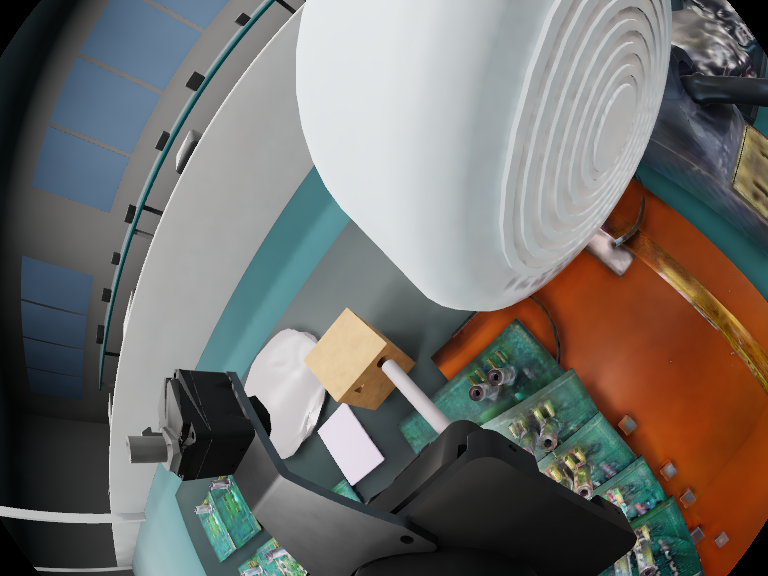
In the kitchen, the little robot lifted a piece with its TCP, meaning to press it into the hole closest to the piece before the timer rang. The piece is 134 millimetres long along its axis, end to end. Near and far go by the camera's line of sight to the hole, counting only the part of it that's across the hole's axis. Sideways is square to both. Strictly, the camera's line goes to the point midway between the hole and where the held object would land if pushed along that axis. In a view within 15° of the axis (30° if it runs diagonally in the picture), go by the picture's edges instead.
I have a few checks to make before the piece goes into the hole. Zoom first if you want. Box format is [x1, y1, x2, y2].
[340, 330, 440, 430]
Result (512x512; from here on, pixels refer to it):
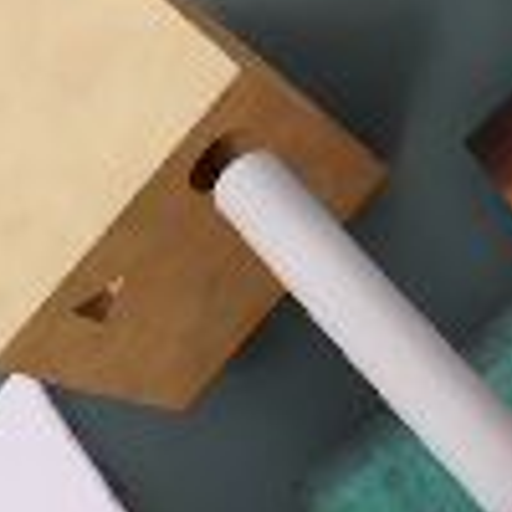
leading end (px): [242, 176]
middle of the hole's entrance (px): [221, 160]
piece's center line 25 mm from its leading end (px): [360, 308]
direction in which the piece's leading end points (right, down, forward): [-0.56, -0.51, 0.64]
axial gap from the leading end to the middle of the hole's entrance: 8 mm
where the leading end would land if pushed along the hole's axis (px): [202, 138]

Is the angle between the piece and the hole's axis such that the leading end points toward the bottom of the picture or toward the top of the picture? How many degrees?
5° up

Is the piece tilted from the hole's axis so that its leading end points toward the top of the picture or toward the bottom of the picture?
up

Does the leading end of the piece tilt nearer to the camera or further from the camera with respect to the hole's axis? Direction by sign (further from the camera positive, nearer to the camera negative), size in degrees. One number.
+2

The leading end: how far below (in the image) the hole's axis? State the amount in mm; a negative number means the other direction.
0

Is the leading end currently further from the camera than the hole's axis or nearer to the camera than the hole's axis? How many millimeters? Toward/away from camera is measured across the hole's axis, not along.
8 mm nearer

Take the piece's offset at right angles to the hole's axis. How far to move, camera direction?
8 mm away from the camera.
